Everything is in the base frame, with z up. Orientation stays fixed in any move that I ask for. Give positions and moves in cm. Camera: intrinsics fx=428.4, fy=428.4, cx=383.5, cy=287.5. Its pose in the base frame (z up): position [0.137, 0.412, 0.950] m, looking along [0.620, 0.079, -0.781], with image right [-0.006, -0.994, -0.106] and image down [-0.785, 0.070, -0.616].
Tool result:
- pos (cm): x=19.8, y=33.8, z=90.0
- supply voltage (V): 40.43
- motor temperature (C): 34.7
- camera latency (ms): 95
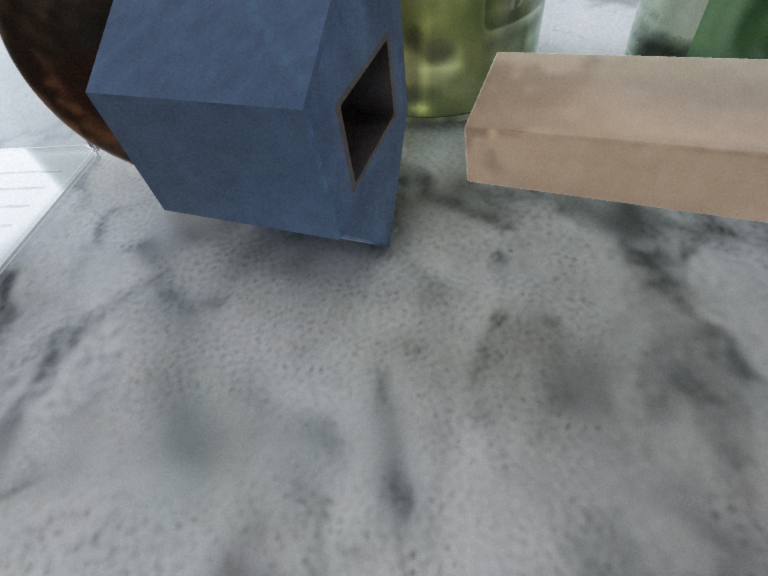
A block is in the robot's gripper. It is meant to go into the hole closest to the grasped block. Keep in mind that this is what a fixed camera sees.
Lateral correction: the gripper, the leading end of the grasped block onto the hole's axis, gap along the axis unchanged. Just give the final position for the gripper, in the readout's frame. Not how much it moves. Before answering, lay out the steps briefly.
Now at x=19.8, y=33.8, z=90.0
Move by x=-0.5, y=0.2, z=0.2
x: 19.8 - 0.5 = 19.3
y: 33.8 + 0.2 = 34.0
z: 90.0 + 0.2 = 90.2
So: x=19.3, y=34.0, z=90.2

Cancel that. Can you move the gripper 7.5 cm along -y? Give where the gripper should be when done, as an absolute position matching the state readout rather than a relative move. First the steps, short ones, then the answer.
Now at x=19.8, y=33.8, z=90.0
Move by x=0.0, y=-7.5, z=0.0
x: 19.8 + 0.0 = 19.8
y: 33.8 - 7.5 = 26.3
z: 90.0 + 0.0 = 90.0
So: x=19.8, y=26.3, z=90.0
